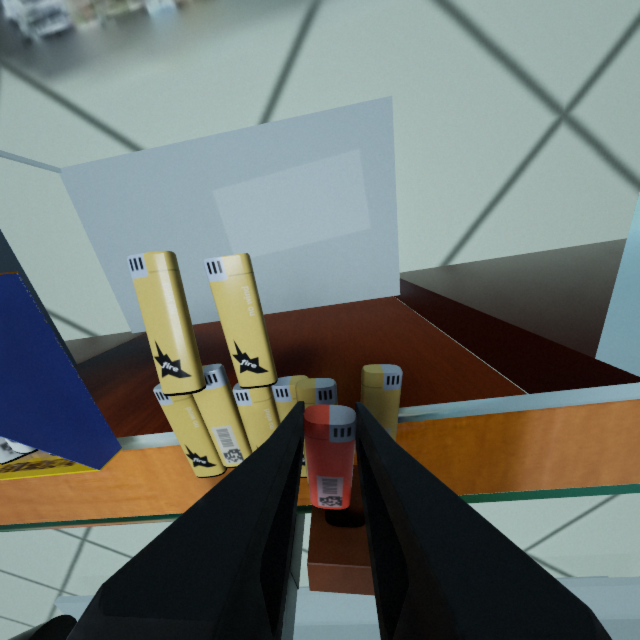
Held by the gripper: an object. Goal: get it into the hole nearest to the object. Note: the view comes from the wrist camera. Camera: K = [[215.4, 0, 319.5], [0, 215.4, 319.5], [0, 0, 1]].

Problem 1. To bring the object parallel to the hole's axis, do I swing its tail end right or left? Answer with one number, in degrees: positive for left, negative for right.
1
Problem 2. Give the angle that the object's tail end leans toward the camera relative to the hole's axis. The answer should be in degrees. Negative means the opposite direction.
10
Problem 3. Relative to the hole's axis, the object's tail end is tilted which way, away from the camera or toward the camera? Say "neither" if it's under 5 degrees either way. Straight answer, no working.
toward
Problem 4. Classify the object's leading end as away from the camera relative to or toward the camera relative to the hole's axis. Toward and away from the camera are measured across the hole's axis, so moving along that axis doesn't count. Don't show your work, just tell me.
away
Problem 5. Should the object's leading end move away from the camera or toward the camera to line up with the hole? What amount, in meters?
toward, 0.0027 m
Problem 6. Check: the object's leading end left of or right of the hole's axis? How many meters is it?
left, 0.0094 m
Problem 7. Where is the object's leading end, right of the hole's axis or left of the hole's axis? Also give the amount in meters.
left, 0.0094 m
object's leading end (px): (330, 499)
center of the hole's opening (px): (345, 515)
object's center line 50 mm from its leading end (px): (329, 453)
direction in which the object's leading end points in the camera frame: [0.03, 0.88, 0.48]
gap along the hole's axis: 0.0100 m
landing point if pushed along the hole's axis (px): (330, 510)
